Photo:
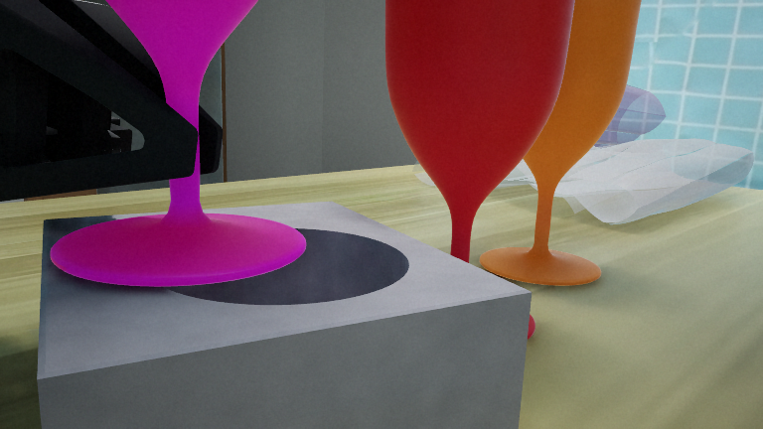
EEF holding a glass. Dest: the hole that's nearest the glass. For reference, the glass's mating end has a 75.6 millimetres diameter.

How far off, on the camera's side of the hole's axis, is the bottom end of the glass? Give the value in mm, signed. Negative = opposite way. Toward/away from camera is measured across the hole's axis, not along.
-11.9
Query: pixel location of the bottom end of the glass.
[186, 247]
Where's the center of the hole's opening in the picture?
[282, 258]
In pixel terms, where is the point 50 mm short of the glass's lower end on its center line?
[181, 86]
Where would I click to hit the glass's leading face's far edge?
[193, 219]
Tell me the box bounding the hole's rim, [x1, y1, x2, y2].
[146, 228, 408, 304]
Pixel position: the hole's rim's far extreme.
[273, 228]
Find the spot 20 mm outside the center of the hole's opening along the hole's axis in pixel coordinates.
[282, 195]
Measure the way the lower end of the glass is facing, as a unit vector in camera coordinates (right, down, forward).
[-0.04, 0.98, 0.22]
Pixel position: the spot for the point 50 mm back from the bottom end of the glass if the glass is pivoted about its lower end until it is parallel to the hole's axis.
[181, 86]
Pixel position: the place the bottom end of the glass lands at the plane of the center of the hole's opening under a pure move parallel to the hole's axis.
[186, 250]
